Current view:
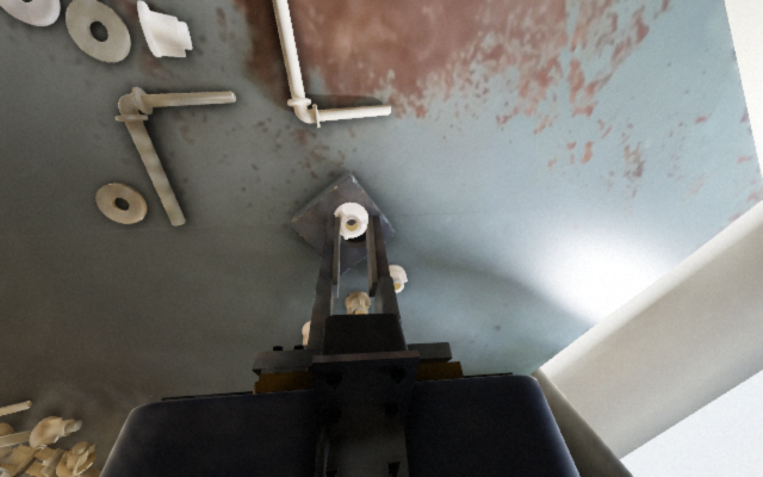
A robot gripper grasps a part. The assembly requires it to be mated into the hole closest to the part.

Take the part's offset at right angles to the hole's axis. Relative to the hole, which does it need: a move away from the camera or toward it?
away
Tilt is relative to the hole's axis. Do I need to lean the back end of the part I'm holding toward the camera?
No.
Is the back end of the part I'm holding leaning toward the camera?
Yes.
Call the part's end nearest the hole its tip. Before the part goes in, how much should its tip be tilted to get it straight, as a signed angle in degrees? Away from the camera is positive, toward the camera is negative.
-7.5°
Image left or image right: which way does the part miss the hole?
Image left
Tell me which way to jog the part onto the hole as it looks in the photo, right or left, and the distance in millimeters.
Right, 3.0 millimeters
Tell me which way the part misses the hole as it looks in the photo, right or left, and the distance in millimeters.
Left, 3.0 millimeters
